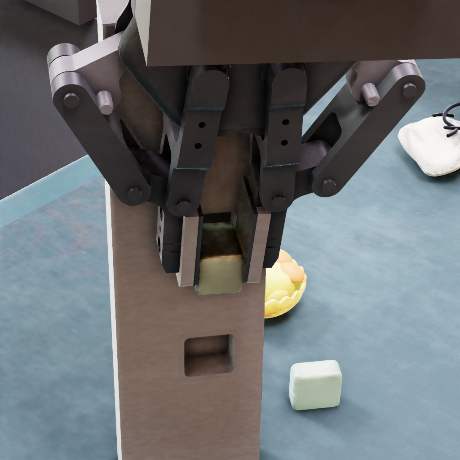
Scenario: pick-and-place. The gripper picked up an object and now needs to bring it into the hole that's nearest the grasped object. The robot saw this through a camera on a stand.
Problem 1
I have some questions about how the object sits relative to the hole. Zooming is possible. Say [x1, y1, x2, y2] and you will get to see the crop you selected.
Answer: [130, 190, 250, 310]
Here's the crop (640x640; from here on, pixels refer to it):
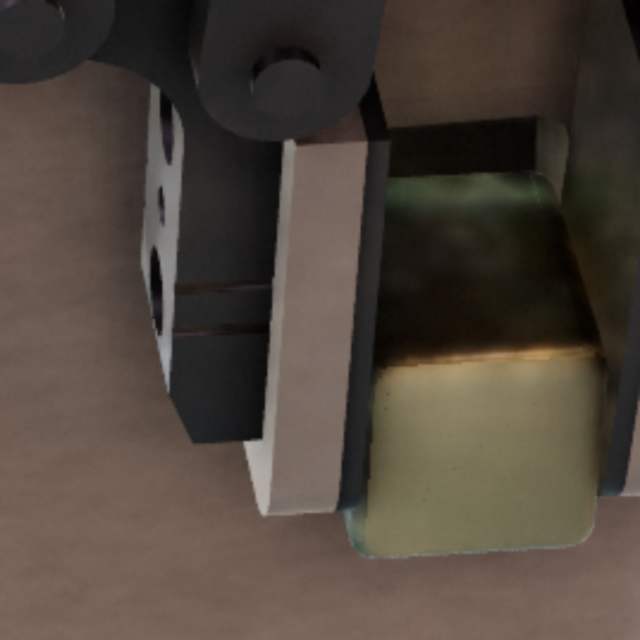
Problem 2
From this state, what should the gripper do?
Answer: Roll the object 3° counterclockwise, as seen from its back end. Then guide it straight in.
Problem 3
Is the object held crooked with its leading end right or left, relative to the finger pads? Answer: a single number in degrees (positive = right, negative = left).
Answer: 1
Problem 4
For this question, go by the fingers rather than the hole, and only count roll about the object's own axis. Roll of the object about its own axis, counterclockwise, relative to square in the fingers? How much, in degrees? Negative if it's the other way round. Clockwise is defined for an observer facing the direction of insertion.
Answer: 1
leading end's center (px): [427, 270]
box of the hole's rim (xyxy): [283, 112, 569, 371]
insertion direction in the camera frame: [-0.17, -0.57, 0.80]
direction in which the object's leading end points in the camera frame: [-0.18, -0.58, 0.80]
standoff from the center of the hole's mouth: 2.8 mm
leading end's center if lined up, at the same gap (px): [431, 264]
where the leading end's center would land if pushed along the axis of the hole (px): [421, 248]
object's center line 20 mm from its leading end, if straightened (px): [470, 432]
